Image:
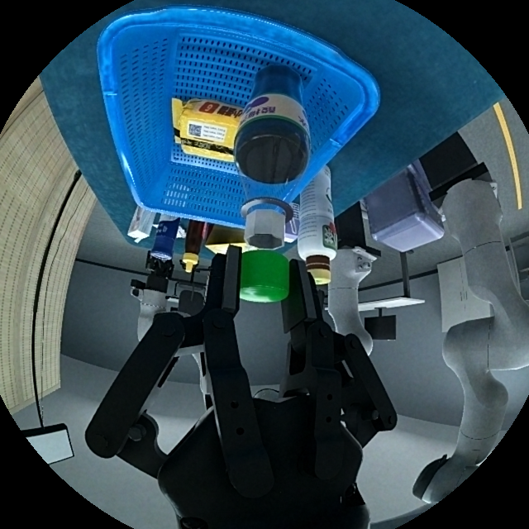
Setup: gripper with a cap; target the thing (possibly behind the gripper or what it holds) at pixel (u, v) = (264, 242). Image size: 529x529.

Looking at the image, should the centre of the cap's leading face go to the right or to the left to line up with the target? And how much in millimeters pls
0.4 mm right
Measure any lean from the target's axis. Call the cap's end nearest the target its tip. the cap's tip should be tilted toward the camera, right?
yes
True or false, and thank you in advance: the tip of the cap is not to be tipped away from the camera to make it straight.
True
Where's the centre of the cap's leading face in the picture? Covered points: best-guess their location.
x=262, y=263
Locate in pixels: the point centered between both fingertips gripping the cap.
x=262, y=271
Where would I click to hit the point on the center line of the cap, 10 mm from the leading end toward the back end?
x=261, y=279
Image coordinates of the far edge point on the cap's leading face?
x=261, y=273
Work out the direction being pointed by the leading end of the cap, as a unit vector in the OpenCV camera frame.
[0.05, -0.90, 0.43]
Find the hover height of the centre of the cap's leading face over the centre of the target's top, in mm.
13.6
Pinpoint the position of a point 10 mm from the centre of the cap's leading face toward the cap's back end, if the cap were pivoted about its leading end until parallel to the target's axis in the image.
x=260, y=280
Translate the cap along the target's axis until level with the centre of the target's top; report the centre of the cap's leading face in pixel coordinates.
x=263, y=241
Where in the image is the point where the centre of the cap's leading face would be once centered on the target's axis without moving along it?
x=262, y=264
